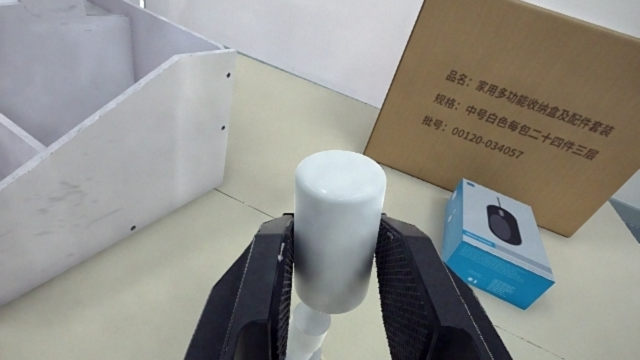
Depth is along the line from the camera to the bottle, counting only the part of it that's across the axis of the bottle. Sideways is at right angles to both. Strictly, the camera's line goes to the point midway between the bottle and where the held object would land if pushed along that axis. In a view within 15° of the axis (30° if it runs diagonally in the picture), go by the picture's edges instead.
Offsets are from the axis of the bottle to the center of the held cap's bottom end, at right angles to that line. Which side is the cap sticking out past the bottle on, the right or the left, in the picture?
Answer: right
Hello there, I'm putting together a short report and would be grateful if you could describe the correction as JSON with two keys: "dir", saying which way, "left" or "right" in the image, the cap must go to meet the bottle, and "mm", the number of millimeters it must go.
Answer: {"dir": "left", "mm": 1}
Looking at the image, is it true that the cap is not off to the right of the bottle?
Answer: No
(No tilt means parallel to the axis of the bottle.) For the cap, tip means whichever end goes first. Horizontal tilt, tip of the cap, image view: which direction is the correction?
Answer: Left
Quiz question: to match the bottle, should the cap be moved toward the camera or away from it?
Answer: Away from it
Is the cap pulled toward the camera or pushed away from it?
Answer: pulled
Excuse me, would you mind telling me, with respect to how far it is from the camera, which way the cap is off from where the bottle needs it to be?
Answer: Too near the camera
